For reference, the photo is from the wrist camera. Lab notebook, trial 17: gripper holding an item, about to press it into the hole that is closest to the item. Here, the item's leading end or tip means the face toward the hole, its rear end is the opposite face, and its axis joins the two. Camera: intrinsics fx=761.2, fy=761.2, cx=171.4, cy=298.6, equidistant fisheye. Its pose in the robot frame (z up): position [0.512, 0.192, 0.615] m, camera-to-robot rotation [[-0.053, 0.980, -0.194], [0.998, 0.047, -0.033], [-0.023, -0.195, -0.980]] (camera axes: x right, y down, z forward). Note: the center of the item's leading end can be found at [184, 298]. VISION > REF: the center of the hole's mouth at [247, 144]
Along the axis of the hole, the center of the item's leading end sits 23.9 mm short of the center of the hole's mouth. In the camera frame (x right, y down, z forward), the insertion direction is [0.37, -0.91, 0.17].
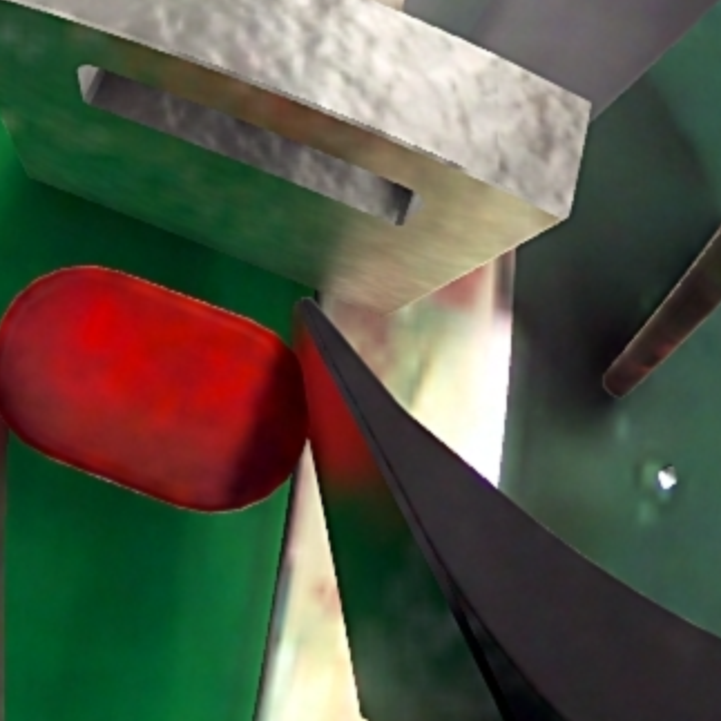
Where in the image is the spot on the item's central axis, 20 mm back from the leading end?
[143, 406]

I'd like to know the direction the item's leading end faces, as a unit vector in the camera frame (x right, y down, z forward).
[0.35, -0.92, 0.17]

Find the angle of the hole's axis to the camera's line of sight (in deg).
67.1°

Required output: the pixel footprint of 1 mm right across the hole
6.3

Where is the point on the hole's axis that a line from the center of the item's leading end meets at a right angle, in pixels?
[193, 280]

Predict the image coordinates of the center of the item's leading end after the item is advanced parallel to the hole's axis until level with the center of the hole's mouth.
[232, 179]

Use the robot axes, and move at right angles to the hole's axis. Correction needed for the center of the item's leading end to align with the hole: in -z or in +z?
+z

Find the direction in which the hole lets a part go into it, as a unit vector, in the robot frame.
[-0.95, 0.32, 0.00]

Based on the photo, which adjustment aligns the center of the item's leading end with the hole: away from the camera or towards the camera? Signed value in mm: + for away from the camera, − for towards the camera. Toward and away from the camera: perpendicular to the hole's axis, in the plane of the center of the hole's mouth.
-17.6

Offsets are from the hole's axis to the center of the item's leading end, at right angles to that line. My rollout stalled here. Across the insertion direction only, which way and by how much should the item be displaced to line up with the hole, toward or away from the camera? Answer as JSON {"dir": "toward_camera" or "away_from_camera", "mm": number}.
{"dir": "toward_camera", "mm": 17.6}

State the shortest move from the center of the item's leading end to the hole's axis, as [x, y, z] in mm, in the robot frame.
[0.5, 1.5, 17.5]
